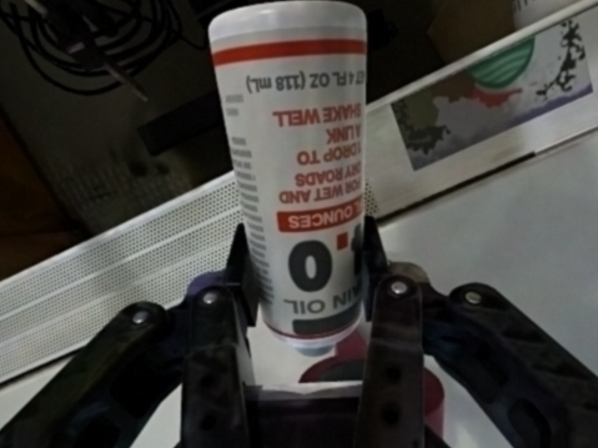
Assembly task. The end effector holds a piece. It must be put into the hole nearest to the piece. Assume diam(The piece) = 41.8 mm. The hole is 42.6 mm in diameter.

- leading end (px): (314, 341)
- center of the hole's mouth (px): (367, 381)
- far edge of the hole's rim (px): (363, 361)
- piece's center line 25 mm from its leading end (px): (310, 295)
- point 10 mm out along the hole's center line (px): (367, 362)
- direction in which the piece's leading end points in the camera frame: [0.07, 0.85, 0.52]
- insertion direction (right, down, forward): [0.06, 0.98, 0.20]
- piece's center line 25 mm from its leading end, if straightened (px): (311, 287)
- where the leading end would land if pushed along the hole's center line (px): (317, 388)
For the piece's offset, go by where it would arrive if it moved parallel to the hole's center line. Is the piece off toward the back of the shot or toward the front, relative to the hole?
Toward the front
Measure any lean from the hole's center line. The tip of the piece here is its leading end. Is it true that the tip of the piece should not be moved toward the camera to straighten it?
No
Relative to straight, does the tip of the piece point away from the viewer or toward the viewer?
away
